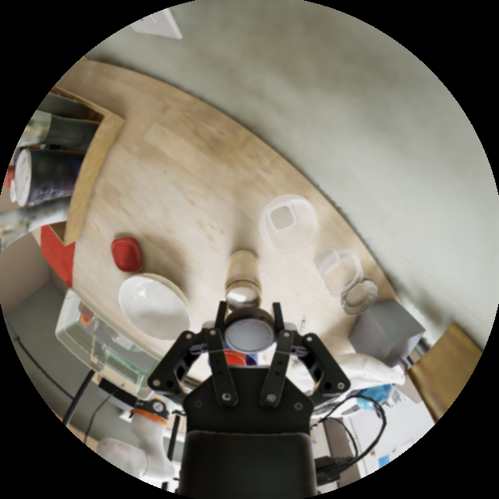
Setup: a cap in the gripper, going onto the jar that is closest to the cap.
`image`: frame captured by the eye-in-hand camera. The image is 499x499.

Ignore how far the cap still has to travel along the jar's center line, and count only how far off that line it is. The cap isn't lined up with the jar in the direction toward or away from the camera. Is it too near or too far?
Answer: Too far
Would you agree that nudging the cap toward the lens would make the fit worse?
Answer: No
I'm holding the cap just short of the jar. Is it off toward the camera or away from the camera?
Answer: It's off away from the camera.
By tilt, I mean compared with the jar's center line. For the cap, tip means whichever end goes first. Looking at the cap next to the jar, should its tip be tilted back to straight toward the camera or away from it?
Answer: Its tip should be tilted back toward the camera.
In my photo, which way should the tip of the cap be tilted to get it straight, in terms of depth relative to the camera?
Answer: Toward the camera
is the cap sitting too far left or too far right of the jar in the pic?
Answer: too far right
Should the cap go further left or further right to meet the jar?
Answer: left
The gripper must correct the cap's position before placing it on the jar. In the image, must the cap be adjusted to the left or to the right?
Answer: To the left
